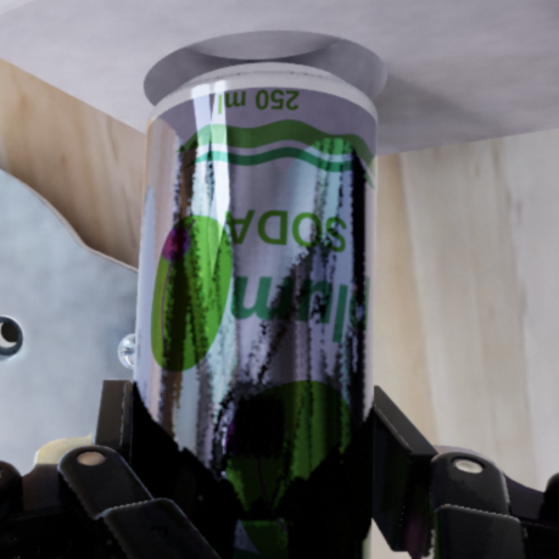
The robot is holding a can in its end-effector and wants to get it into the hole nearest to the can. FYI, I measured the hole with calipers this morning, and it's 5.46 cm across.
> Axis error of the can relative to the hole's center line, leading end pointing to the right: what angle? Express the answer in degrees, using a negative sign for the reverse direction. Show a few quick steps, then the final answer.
Leading end at (258, 109)
50 mm back along its center line: (251, 317)
If it were straight, that would be at (250, 319)
The difference has a component of 1.3 px to the right
At about 4.38 px/mm, that's 1.3 / 4.38 = 0.3 mm
Its back end leans asin(0.3 / 50) = 0° that way
Answer: 0

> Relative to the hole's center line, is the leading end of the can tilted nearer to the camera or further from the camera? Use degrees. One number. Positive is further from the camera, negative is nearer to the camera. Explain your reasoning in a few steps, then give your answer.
If it were straight, the can would be seen about 69° from end-on
It's seen about 65° from end-on
Its back end leans 69 - 65 = 4° nearer to the camera, so its leading end points further from the camera
Answer: 4

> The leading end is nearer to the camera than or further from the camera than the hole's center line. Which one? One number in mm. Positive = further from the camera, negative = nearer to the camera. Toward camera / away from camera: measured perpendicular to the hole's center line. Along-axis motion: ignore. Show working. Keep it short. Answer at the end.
Leading end at (258, 109), hole at (260, 89)
Gap along the axis ≈ 3.3 mm
Pushed straight in, it lands at (259, 95)
Its miss has a component of 6.5 px further from the camera
Scale that way ≈ 1.74 px/mm
Offset = 6.5 / 1.74 = 3.7 mm
Answer: 3.7
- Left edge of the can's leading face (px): (162, 112)
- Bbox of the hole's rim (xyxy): [143, 30, 387, 130]
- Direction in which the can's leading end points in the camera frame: [0.05, -0.99, 0.10]
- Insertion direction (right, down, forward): [0.05, -1.00, 0.03]
